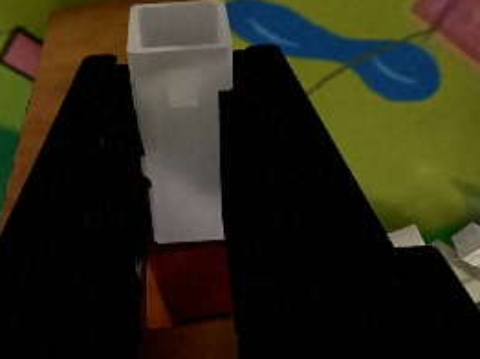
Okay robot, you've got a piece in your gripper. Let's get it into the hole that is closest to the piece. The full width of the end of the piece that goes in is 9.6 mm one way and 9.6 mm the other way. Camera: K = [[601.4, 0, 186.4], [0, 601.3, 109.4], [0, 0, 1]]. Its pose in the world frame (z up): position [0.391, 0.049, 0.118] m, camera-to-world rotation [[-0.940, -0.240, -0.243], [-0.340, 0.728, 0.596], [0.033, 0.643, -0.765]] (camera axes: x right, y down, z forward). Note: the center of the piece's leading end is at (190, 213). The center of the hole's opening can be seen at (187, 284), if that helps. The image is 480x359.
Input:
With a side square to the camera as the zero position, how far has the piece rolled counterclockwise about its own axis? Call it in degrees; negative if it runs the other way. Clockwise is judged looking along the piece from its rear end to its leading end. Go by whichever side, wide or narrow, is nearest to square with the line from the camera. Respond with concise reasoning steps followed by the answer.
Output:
Across its leading end, its midline runs from (154, 215) to (226, 211)
Square to the camera, that would run from (154, 215) to (226, 211)
So it's rolled about 0°
=> 0
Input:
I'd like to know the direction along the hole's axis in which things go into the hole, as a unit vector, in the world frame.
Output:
[-0.51, 0.86, 0.00]
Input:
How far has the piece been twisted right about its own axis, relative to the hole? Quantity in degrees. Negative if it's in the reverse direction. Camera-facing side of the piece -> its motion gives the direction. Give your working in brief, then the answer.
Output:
Across its leading end, its midline runs from (154, 215) to (226, 211)
Matched to the hole, that would run from (154, 215) to (226, 211)
So it's rolled about 0°
=> 0
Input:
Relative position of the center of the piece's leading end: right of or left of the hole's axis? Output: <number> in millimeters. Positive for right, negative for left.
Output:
3.0
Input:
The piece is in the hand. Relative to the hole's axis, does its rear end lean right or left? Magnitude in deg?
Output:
Right, 9 deg
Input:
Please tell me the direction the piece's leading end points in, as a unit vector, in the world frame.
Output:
[-0.38, 0.92, 0.06]
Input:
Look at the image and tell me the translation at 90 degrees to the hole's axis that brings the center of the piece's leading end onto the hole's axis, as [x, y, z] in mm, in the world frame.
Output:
[1.5, 0.9, 5.7]
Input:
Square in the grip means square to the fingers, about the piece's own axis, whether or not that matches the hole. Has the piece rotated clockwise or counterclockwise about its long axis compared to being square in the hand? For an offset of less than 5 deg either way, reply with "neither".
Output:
neither
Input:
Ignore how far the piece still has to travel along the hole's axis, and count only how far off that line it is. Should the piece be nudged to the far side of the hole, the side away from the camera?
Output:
No
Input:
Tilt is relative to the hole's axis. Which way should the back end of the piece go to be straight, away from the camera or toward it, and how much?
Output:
Toward the camera, 2 degrees.
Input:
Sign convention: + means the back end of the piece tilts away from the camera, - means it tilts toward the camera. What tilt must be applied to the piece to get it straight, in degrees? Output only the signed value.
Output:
-2
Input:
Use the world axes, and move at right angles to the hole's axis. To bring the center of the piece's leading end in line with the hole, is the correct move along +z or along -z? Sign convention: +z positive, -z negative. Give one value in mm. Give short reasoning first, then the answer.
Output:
Move right ≈ -3.0 mm, along [-0.84, -0.50, -0.21]
Move farther from the camera ≈ -5.2 mm, along [0.18, 0.11, -0.98]
z: -3.0 × -0.21 + -5.2 × -0.98 = 5.7 mm
=> 5.7
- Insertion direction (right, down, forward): [0.19, 0.75, 0.64]
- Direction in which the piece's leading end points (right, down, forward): [0.05, 0.80, 0.60]
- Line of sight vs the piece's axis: 44 deg
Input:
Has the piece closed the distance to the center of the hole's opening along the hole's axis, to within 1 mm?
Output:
No
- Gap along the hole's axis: 6.1 mm
